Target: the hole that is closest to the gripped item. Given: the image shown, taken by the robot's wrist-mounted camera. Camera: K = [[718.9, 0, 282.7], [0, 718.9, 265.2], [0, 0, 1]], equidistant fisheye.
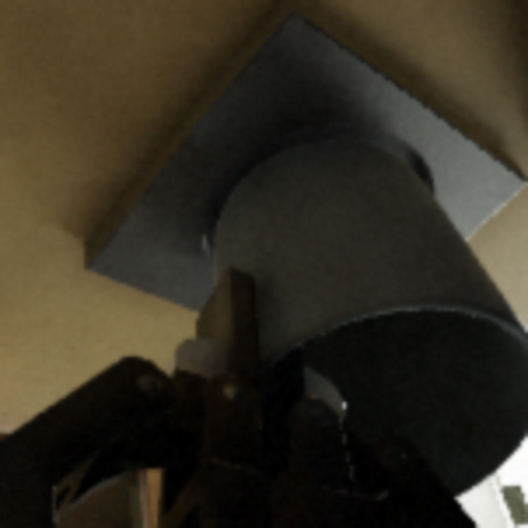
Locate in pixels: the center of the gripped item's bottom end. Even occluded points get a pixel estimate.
(326,238)

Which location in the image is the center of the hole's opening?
(322,223)

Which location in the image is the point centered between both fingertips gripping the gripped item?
(244,303)

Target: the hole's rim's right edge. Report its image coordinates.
(434,184)

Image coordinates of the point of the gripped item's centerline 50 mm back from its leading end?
(357,334)

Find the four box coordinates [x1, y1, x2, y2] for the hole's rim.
[203, 123, 434, 304]

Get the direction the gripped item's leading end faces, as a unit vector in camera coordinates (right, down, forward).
[-0.14, -0.59, 0.79]

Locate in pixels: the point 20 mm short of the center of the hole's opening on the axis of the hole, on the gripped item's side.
(336,262)

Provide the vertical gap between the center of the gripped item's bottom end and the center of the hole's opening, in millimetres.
7.7 mm

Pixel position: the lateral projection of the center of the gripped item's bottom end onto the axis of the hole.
(327,237)

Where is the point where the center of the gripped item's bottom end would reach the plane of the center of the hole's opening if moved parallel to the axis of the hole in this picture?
(321,224)

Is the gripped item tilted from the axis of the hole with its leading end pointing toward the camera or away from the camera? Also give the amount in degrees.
away, 9°

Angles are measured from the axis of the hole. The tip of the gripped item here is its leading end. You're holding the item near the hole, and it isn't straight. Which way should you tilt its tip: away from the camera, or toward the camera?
toward

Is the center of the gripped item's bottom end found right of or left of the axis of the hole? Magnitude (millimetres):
left, 0.5 mm
